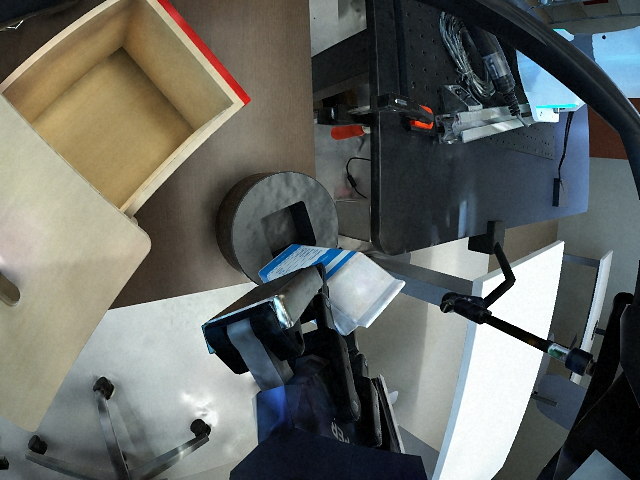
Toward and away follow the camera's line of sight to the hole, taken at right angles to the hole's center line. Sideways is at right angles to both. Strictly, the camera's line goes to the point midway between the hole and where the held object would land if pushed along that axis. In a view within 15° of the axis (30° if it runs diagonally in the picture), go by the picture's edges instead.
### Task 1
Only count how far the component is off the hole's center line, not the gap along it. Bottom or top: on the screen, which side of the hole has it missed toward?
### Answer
bottom

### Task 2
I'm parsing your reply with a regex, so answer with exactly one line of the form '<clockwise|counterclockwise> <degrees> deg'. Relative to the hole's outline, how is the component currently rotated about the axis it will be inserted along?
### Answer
counterclockwise 10 deg

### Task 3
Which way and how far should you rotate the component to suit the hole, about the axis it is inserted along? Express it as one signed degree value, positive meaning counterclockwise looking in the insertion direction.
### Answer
-10°

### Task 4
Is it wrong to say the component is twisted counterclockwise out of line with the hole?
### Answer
No

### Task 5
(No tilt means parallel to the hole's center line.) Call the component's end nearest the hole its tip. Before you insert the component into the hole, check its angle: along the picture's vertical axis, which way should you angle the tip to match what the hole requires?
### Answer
Up
